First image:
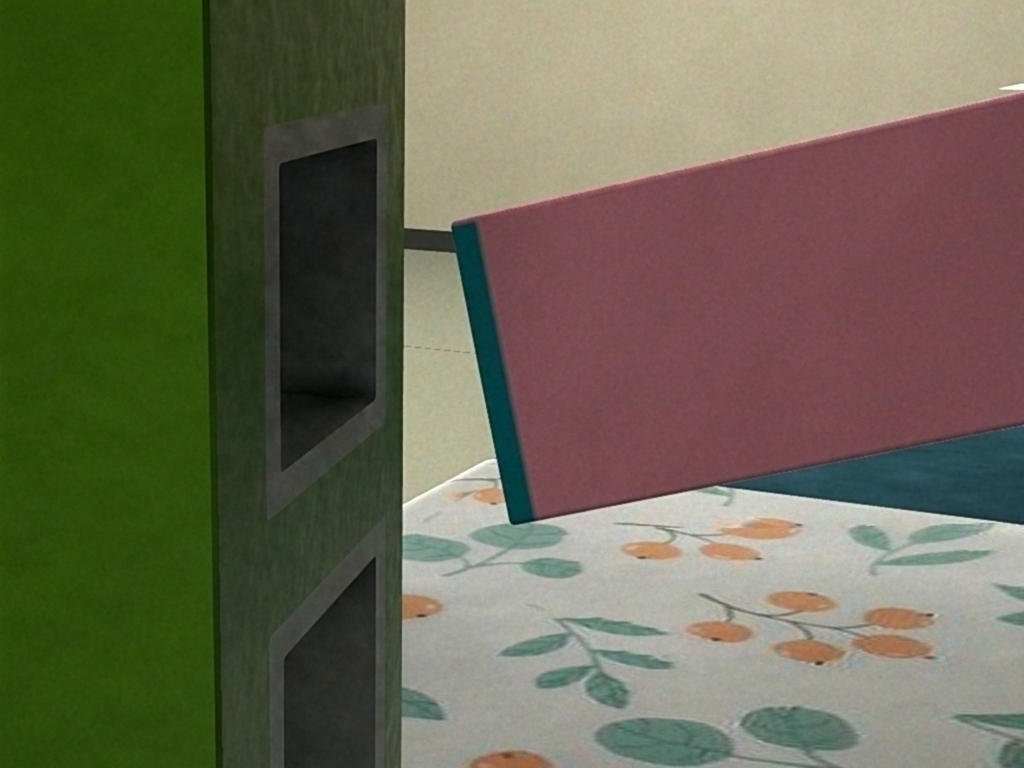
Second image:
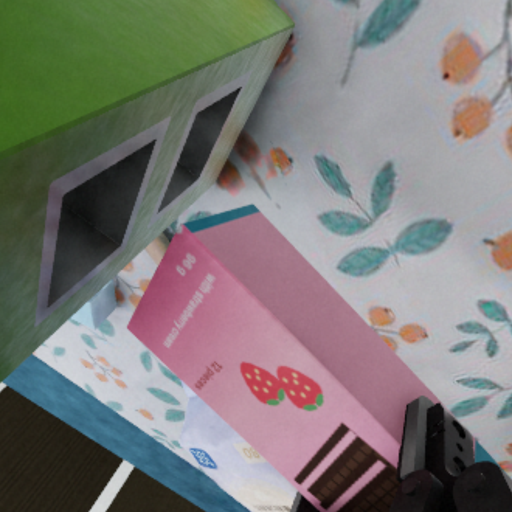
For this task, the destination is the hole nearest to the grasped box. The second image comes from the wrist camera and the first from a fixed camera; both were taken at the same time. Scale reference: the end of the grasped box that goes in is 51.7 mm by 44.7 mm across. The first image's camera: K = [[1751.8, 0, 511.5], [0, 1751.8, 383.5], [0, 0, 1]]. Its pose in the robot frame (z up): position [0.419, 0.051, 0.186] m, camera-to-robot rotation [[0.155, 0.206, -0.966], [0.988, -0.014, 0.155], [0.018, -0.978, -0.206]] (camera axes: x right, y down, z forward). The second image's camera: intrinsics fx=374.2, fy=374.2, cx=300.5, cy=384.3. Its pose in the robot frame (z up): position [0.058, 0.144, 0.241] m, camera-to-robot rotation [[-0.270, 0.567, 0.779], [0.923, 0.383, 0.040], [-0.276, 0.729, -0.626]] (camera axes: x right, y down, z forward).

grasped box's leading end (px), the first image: x=509, y=366
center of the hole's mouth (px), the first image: x=332, y=293
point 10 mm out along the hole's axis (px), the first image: x=393, y=296
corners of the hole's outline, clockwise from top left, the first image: x=278, y=161, x=376, y=138, x=376, y=399, x=280, y=473
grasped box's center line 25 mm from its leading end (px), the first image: x=665, y=333
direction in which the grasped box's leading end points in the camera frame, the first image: [-0.96, 0.20, 0.19]
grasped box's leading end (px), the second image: x=188, y=264
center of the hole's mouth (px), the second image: x=99, y=226
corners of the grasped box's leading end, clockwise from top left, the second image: x=177, y=220, x=252, y=201, x=195, y=291, x=122, y=327
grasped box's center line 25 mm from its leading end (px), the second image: x=236, y=312
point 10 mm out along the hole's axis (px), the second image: x=127, y=246
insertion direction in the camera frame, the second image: [-0.77, -0.55, -0.30]
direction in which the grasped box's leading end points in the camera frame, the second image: [-0.70, -0.70, -0.11]
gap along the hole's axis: 28.5 mm
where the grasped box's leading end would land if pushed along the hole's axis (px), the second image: x=118, y=211
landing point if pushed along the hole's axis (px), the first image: x=334, y=356
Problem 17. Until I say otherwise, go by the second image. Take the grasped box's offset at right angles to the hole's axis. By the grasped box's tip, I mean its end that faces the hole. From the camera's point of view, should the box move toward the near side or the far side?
Toward the near side.
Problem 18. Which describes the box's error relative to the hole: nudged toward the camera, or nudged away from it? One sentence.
It's nudged away from the camera.
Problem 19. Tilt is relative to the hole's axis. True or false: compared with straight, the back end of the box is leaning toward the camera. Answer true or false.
true
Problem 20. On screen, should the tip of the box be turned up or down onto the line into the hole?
down
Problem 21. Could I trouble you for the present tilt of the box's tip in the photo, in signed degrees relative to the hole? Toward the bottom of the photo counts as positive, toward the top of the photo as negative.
-9°
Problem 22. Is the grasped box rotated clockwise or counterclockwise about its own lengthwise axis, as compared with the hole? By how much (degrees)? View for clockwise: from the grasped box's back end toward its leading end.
8 degrees clockwise
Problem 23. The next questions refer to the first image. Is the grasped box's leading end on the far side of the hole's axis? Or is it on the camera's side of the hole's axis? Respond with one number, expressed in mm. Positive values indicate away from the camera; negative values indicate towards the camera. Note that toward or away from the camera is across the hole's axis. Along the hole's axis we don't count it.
2.8
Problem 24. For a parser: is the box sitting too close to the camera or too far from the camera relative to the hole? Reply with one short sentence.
It is too far from the camera.
